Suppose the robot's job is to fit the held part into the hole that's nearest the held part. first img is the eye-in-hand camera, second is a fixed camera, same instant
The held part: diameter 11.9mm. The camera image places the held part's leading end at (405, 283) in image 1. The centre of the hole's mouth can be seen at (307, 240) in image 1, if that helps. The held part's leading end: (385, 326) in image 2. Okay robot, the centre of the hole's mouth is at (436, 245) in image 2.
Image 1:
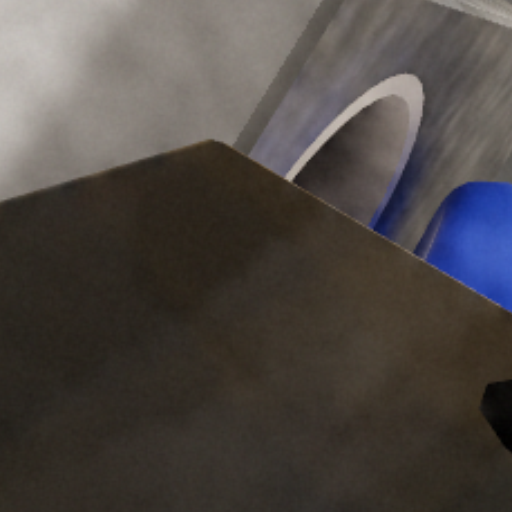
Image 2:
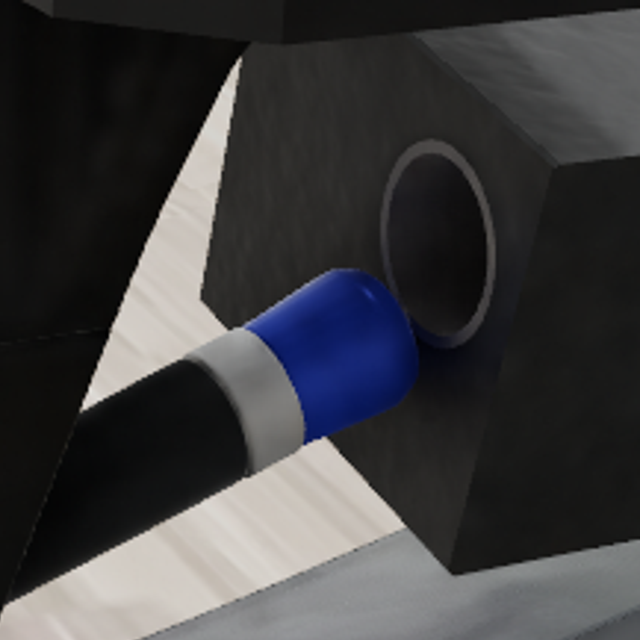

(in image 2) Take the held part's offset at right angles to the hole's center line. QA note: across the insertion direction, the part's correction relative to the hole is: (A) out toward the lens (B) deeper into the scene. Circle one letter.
A
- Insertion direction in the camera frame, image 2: [0.86, -0.21, 0.46]
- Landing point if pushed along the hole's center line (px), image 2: (413, 322)
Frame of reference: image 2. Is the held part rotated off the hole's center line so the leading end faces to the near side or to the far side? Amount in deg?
6° to the near side
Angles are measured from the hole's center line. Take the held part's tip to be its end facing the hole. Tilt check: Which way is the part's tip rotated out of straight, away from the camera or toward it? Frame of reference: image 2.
The tip is rotated 6° toward the camera.
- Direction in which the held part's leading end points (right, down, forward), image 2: [0.83, -0.49, 0.28]
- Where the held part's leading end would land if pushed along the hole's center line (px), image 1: (354, 251)
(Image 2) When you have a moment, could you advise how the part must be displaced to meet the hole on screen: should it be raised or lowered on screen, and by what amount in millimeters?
Raised, 5.7 mm
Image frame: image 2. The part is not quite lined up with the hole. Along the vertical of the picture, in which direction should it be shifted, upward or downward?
Upward
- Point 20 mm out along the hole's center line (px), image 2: (214, 274)
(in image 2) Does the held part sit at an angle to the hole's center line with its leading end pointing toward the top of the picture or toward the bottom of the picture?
Up
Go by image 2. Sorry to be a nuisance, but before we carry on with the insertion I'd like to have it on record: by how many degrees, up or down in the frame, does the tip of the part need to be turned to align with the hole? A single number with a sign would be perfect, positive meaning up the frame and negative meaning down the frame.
-18°
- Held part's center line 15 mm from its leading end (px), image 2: (229, 409)
